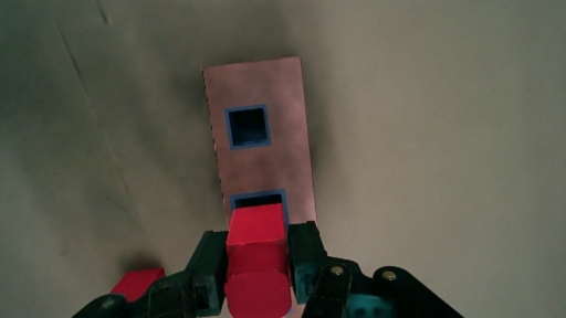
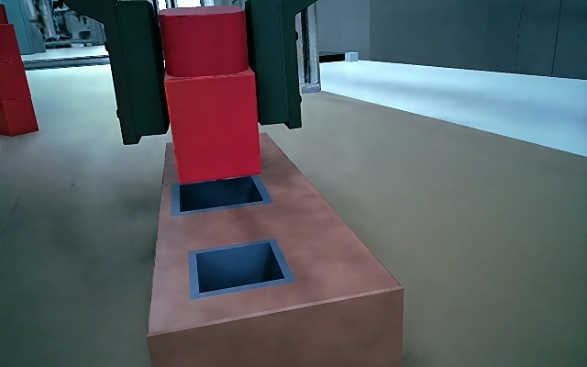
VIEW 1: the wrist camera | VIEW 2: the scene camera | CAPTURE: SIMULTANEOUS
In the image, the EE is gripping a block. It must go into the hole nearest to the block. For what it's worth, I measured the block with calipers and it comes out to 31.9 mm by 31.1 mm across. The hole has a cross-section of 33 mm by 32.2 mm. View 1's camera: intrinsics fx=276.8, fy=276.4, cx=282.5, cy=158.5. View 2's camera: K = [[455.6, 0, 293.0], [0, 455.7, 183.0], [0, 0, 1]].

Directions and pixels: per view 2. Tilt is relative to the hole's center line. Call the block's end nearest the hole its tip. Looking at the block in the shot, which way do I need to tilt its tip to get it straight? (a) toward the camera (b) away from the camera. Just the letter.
a

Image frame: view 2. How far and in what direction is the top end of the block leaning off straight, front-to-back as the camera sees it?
8° toward the camera

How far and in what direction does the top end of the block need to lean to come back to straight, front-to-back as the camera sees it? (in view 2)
8° away from the camera

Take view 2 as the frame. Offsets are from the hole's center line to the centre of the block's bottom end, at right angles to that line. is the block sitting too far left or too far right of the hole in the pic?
too far right
